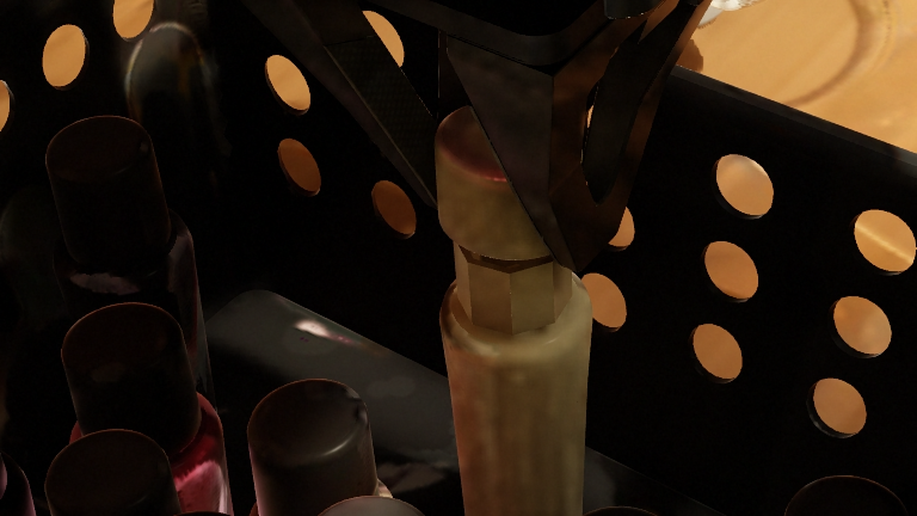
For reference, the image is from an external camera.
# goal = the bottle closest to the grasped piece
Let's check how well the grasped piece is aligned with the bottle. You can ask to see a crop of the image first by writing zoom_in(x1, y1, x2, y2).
zoom_in(420, 110, 630, 320)
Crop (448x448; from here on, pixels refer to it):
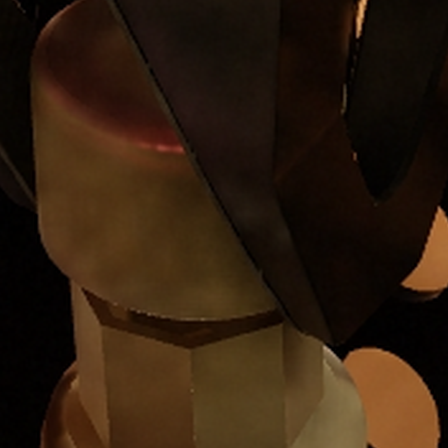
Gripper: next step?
Tilt the grasped piece's top 2° left and 3° closer to the camera, pivoting on its lower end. Then guide it straight on.
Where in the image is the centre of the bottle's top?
[194, 265]
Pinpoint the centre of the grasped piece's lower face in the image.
[195, 235]
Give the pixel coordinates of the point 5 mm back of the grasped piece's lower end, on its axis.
[194, 190]
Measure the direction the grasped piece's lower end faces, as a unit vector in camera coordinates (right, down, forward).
[0.02, 0.78, 0.62]
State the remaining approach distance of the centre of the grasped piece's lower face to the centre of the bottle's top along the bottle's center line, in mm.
3.8 mm
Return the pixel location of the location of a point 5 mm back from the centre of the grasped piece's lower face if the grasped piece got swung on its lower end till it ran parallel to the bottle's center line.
[192, 192]
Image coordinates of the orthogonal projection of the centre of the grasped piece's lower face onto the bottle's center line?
[192, 233]
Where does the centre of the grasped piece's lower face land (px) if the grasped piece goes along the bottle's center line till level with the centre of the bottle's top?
[196, 266]
